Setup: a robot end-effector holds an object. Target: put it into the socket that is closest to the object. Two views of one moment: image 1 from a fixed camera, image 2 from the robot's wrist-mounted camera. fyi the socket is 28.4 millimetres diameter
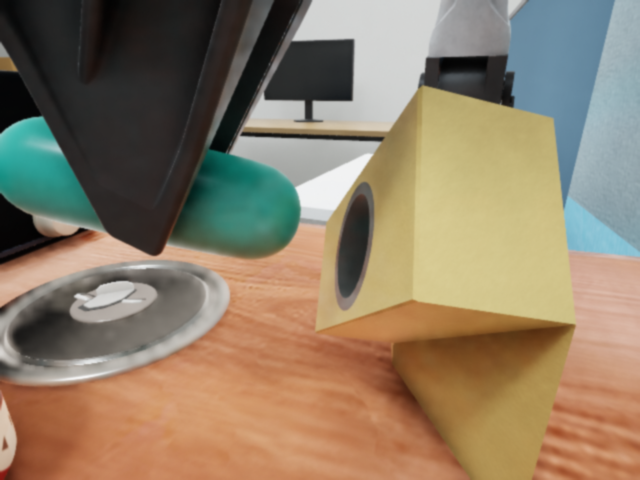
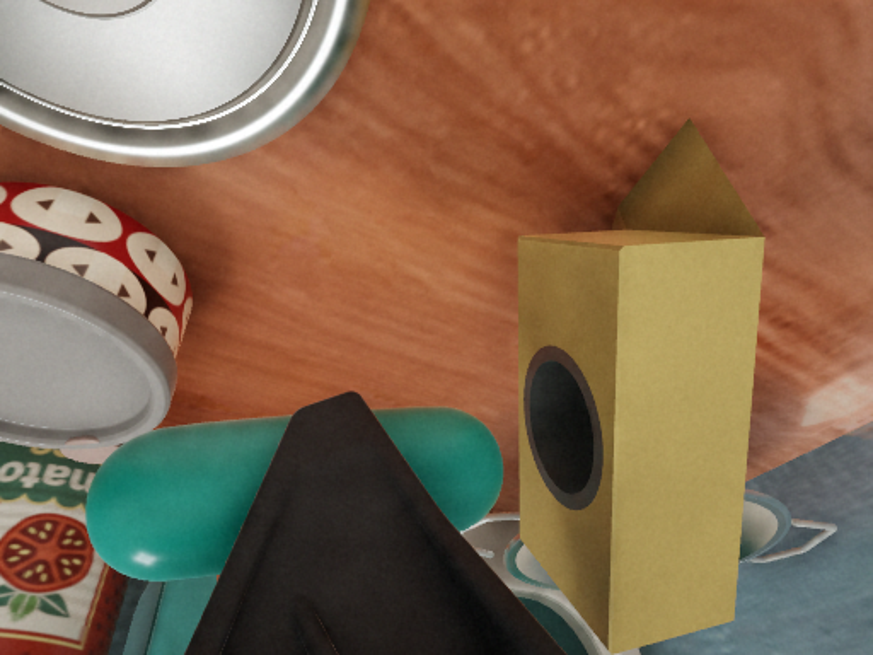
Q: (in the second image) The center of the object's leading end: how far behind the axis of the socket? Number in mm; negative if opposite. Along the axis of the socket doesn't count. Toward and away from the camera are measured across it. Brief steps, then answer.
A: The second image: leading end at [496, 462], socket at [558, 426]
The first image: leading end at [299, 221], socket at [351, 245]
Let g be the gap along the axis, d the offset away from the second image's camera, and s the offset downward in the second image
s ≈ 5.2 mm
In the second image it looks 13.7 mm out along the axis: 0.9 g + 0.44 d - 0.01 s = 13.7
In the first image it looks -3.9 mm across the axis (down is positive): 0.71 d - 0.7 s = -3.9
Solving: g = 15.5 mm, d = -0.4 mm
=> -0.4
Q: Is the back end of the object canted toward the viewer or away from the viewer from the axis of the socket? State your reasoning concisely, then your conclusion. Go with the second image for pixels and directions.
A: If it were straight, the object would be seen about 70° from end-on
It's seen about 64° from end-on
Its back end leans 70 - 64 = 6° toward the viewer, so its leading end points away from the viewer
=> Toward
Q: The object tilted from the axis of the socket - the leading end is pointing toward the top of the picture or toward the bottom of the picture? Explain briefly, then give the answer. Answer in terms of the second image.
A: Leading end at [496, 462]
50 mm back along its center line: [238, 493]
If it were straight, that would be at [239, 505]
The difference has a component of 12.6 px toward the top of the picture
At about 5.8 px/mm, that's 12.6 / 5.8 = 2.2 mm
Its back end leans asin(2.2 / 50) = 3° that way, so its leading end points toward the bottom of the picture
=> Down
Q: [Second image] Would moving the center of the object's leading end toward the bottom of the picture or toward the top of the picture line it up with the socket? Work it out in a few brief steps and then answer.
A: Leading end at [496, 462], socket at [558, 426]
Gap along the axis ≈ 15.5 mm
Pushed straight in, it lands at [563, 450]
Its miss has a component of 25.2 px toward the bottom of the picture
Scale that way ≈ 4.81 px/mm
Offset = 25.2 / 4.81 = 5.2 mm
=> Up
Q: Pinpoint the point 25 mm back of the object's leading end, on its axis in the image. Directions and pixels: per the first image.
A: [201, 200]
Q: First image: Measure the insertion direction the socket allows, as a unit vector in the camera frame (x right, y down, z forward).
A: [0.97, 0.16, 0.17]
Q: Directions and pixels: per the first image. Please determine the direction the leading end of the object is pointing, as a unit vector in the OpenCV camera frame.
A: [0.98, 0.21, 0.07]
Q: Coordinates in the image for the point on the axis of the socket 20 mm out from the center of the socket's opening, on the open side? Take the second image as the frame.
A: [470, 440]
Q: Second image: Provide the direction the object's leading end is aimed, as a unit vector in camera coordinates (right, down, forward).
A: [0.93, -0.03, 0.35]
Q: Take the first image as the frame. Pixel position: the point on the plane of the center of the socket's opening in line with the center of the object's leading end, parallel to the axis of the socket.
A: [357, 231]
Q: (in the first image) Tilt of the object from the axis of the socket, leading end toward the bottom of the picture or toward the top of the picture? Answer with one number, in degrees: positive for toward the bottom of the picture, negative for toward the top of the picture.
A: +2
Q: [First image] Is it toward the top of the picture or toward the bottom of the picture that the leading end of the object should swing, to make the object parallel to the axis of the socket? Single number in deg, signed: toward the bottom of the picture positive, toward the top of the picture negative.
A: -2
